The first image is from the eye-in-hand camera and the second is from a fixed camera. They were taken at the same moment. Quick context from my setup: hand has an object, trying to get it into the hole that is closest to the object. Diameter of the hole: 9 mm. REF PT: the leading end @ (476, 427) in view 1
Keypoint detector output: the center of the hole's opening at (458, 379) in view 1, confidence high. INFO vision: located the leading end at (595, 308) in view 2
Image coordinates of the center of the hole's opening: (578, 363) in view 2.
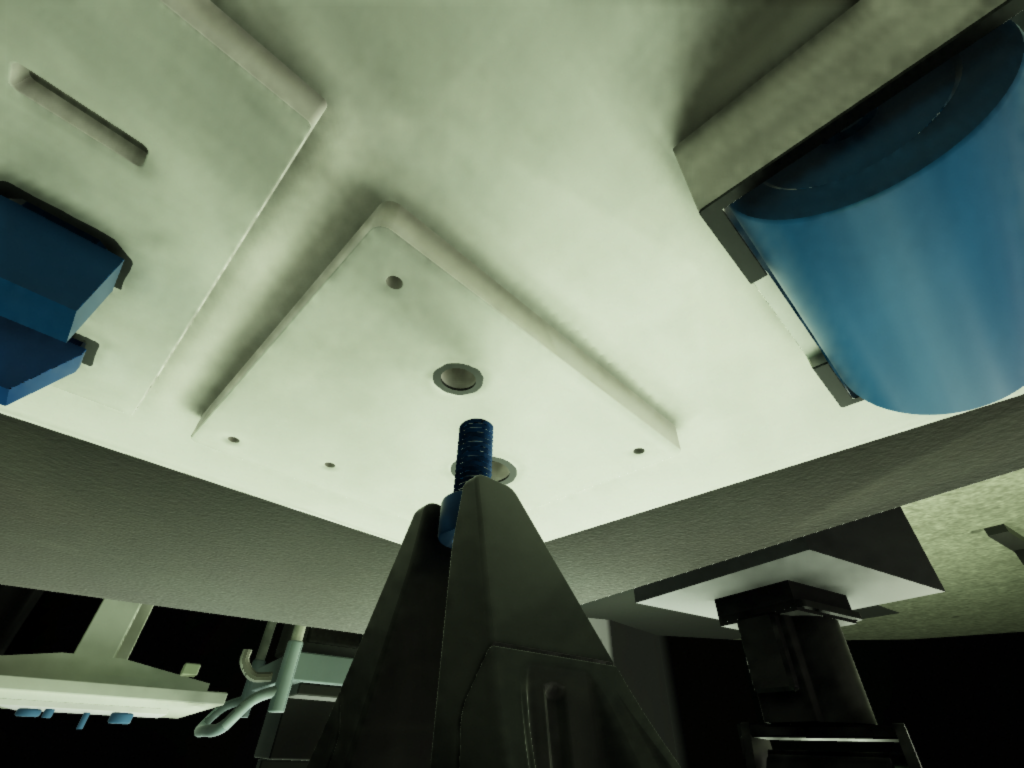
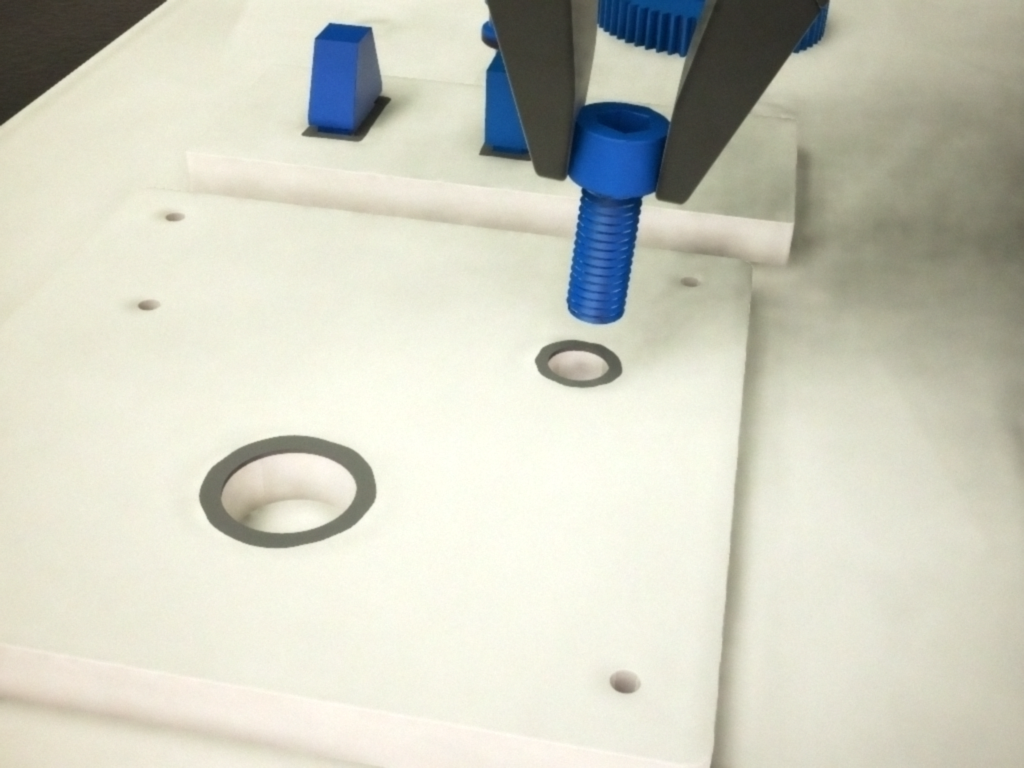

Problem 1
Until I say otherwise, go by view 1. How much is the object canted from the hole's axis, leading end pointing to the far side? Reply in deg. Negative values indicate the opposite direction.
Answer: 3
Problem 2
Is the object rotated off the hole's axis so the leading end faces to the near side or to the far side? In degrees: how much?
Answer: Far side, 3°
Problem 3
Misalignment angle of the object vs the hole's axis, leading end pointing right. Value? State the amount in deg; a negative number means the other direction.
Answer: -1
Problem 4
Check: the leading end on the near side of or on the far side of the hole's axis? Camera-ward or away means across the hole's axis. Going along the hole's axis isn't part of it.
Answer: Far side
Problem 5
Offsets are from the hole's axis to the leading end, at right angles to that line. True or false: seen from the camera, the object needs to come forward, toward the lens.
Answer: True
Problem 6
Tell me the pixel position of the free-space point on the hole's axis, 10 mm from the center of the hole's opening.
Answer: (454, 411)
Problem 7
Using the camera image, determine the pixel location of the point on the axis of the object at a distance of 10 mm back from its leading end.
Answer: (474, 463)
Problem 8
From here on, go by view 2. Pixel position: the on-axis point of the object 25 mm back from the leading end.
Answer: (620, 141)
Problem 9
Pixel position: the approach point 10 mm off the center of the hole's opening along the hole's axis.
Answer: (582, 305)
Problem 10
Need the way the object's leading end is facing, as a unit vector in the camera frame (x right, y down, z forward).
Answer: [-0.09, 0.82, 0.56]
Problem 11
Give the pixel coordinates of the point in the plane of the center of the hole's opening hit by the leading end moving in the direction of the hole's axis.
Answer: (588, 385)
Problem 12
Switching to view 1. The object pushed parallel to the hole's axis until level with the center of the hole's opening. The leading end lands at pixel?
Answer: (480, 385)
